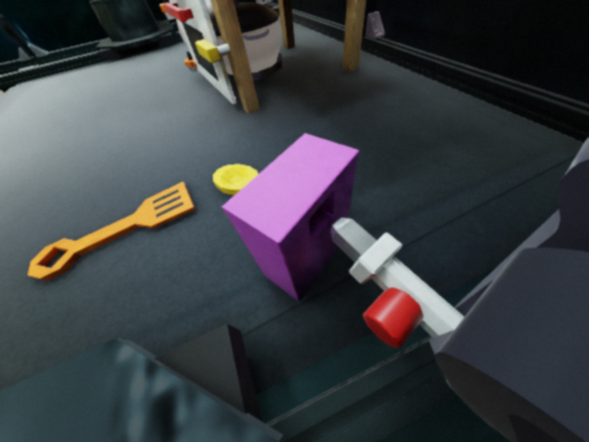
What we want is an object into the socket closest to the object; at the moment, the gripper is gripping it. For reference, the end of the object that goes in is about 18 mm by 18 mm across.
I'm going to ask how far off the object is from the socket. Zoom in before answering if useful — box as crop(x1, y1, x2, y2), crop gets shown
crop(260, 90, 550, 380)
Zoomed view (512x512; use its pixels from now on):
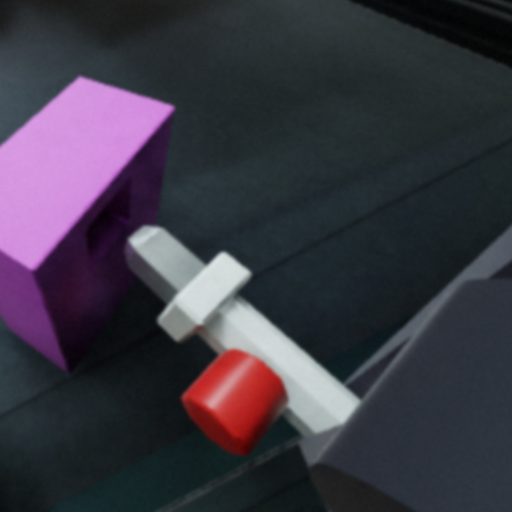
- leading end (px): (133, 237)
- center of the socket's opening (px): (110, 225)
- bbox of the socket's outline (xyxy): [85, 174, 131, 272]
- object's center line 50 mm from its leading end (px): (308, 397)
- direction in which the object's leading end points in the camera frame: [-0.65, -0.66, 0.37]
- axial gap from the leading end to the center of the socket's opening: 6.2 mm
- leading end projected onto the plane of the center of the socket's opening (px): (113, 227)
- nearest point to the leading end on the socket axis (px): (130, 236)
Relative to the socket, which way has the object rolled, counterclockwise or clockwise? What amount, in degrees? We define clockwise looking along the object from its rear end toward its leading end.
0 degrees
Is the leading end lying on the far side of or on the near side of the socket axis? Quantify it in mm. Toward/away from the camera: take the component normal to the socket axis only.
far side, 2.7 mm
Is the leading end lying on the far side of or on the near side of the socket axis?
far side
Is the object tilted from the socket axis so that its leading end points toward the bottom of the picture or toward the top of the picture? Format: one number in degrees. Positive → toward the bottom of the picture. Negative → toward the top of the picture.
-15
